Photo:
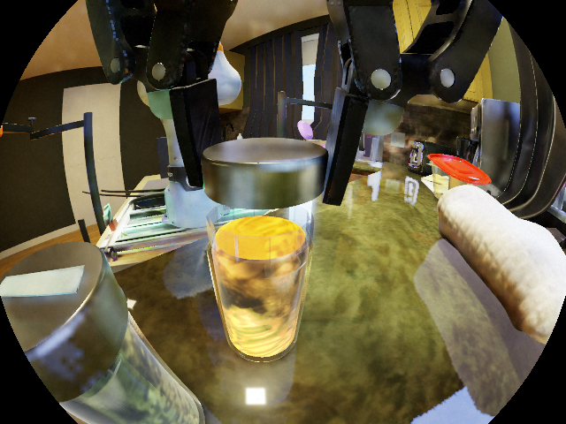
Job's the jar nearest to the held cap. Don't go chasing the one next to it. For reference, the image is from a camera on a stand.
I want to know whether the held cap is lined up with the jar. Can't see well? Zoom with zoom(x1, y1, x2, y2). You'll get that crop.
zoom(160, 100, 370, 310)
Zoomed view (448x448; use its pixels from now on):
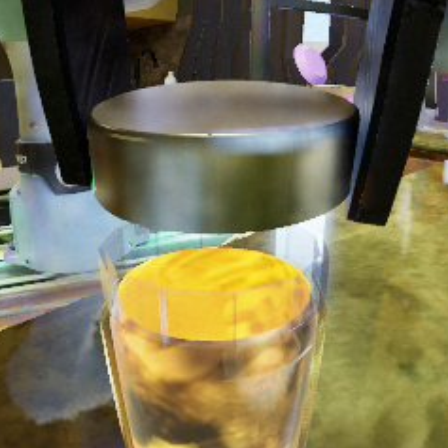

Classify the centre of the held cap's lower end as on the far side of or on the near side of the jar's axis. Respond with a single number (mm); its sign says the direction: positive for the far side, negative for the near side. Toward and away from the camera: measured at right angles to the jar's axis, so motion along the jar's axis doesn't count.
4.4

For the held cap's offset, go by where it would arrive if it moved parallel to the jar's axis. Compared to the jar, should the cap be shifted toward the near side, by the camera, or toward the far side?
Toward the near side, 4.4 mm.

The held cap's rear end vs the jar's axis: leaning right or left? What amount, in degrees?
1 degree left

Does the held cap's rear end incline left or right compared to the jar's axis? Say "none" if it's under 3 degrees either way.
none

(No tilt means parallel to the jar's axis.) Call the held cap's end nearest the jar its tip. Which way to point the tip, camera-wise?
Toward the camera.

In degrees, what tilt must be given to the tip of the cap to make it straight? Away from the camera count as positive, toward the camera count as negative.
-9°

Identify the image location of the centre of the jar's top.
[213, 240]

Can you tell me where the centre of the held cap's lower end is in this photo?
[222, 171]

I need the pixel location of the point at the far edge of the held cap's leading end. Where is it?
[221, 136]

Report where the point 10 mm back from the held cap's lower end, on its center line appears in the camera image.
[222, 116]

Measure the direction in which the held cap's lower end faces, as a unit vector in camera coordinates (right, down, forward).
[-0.02, 0.87, 0.49]

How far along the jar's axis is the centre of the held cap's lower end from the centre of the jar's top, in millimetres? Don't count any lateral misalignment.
11.0 mm

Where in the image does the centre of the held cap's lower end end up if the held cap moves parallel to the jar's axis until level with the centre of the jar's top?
[222, 231]

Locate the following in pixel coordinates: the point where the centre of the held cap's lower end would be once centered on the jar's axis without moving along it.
[213, 177]
